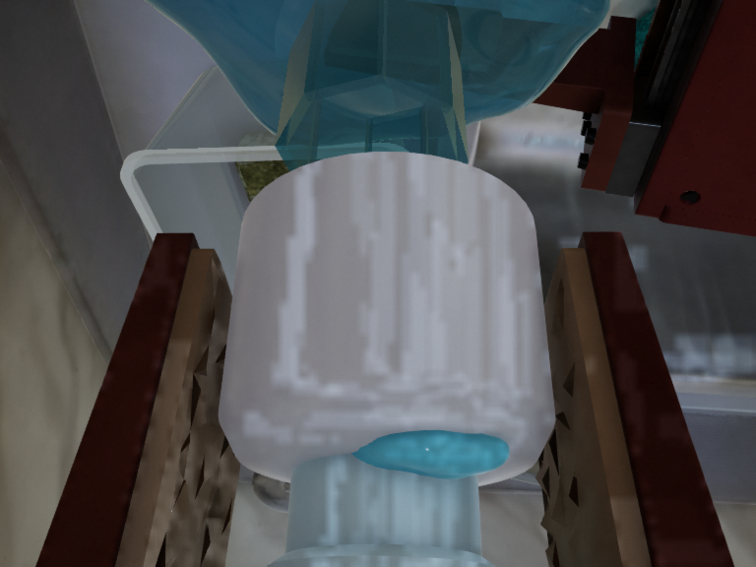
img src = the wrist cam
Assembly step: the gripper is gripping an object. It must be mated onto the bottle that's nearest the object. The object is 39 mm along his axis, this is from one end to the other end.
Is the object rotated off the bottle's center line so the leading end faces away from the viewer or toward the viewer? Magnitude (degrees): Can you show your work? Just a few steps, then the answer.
Leading end at x=387, y=246
30 mm back along its center line: x=385, y=543
If it were straight, that would be at x=382, y=534
The difference has a component of 11.1 px away from the viewer
At about 3.26 px/mm, that's 11.1 / 3.26 = 3.4 mm
Its tail end leans asin(3.4 / 30) = 7° that way, so its leading end points toward the viewer
Final answer: 7° toward
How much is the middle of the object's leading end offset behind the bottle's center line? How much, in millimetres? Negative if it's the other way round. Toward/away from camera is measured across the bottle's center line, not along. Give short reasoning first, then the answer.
Leading end at x=387, y=246, bottle at x=372, y=154
Gap along the axis ≈ 20.8 mm
Pushed straight on, it lands at x=390, y=115
Its miss has a component of 38.7 px toward the viewer
Scale that way ≈ 5.89 px/mm
Offset = 38.7 / 5.89 = 6.6 mm
Final answer: -6.6
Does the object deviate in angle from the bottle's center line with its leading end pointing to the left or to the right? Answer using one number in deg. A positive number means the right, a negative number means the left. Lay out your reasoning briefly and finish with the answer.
Leading end at x=387, y=246
30 mm back along its center line: x=385, y=543
If it were straight, that would be at x=382, y=534
The difference has a component of 3.5 px to the right
At about 11.99 px/mm, that's 3.5 / 11.99 = 0.3 mm
Its tail end leans asin(0.3 / 30) = 1° that way, so its leading end points to the left
Final answer: -1
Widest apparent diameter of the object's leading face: 294 px
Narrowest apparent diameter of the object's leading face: 159 px
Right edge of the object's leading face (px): x=532, y=249
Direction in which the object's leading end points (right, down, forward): [0.01, -0.88, 0.48]
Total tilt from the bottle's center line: 7°
